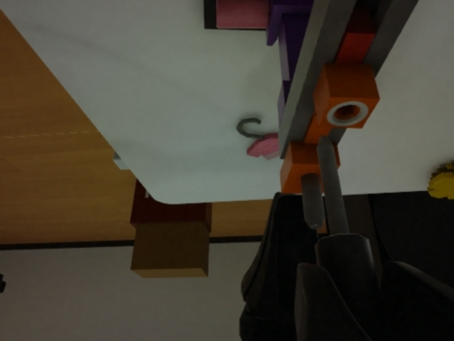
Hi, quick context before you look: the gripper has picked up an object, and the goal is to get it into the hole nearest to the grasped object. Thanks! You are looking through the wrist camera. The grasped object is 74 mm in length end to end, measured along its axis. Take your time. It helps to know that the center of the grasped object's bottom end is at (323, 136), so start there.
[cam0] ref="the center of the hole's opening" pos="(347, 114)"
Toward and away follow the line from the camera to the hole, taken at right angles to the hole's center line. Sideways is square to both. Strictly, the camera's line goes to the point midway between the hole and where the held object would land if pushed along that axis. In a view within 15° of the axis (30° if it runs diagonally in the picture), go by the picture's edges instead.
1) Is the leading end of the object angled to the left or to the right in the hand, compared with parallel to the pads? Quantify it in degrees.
0°
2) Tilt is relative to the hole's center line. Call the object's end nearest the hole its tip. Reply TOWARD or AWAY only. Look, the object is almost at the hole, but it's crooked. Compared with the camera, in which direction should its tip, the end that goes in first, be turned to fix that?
AWAY
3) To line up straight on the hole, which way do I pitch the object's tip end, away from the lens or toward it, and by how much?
Away from the lens, 4°
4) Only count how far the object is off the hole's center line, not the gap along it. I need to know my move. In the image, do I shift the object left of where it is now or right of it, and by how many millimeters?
Right of it, 10.0 mm
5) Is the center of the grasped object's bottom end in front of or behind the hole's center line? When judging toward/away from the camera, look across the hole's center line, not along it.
behind
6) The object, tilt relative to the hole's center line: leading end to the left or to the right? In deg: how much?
left, 1°
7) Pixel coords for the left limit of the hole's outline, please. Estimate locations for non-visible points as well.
(333, 117)
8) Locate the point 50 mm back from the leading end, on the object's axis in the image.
(345, 270)
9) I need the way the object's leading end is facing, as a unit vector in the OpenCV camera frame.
[-0.03, -0.90, 0.44]
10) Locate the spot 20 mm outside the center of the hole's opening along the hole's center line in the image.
(356, 159)
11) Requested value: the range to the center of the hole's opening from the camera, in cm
14.1 cm
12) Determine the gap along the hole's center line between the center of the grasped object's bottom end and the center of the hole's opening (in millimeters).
6.5 mm
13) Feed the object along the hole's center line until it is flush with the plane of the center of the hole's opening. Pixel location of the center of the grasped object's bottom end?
(320, 122)
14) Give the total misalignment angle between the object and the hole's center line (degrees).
4°
